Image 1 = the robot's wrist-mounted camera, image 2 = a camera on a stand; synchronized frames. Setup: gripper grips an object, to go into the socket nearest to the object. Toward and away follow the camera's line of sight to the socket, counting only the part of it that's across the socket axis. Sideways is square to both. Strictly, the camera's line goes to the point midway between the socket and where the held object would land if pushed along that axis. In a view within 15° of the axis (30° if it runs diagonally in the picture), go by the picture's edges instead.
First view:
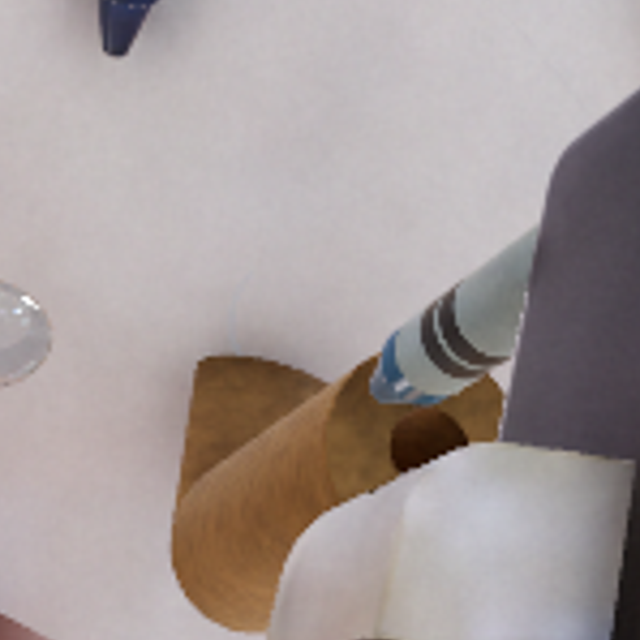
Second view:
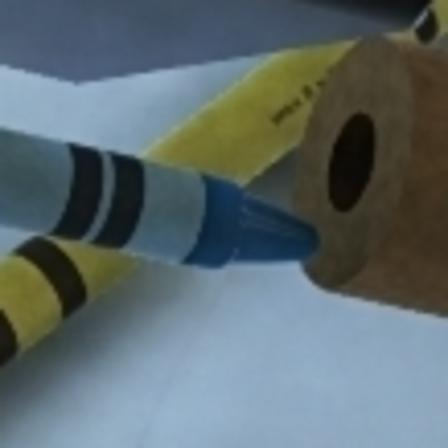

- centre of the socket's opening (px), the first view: [430, 449]
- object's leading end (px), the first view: [382, 390]
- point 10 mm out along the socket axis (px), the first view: [475, 425]
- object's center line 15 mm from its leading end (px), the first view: [447, 345]
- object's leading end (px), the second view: [317, 245]
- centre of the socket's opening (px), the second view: [351, 162]
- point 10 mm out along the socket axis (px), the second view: [246, 138]
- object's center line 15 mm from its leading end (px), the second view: [157, 210]
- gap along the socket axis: 3 mm
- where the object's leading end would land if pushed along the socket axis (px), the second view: [346, 251]
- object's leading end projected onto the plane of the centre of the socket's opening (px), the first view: [370, 397]
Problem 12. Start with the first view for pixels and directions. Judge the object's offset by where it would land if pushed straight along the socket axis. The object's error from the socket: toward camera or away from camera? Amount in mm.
Toward camera, 3 mm.
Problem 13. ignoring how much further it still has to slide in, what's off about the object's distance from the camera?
it's too close
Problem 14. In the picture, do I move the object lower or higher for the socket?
Move it lower in the picture.
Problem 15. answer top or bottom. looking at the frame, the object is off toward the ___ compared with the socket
top
